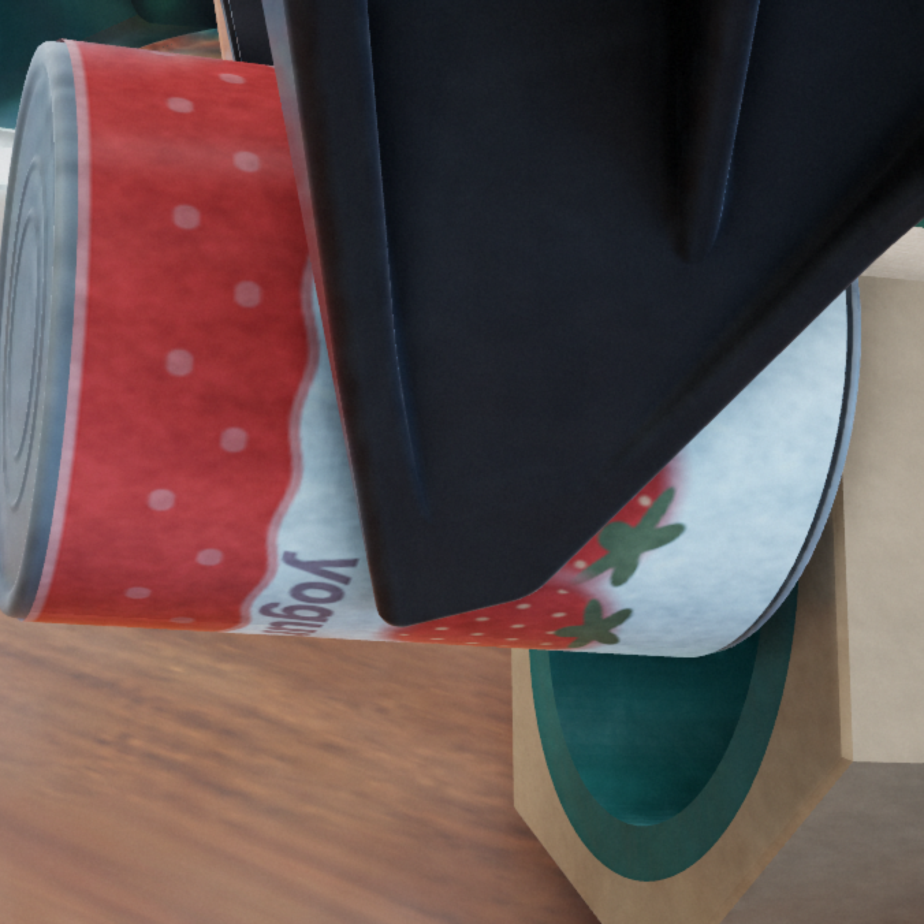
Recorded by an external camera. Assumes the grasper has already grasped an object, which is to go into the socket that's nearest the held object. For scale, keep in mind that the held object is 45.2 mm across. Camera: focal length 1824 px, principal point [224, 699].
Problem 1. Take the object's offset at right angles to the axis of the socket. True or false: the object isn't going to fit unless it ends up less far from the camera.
False

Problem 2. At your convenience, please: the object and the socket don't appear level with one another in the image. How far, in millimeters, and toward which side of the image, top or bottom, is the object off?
Toward the top, 18.0 mm
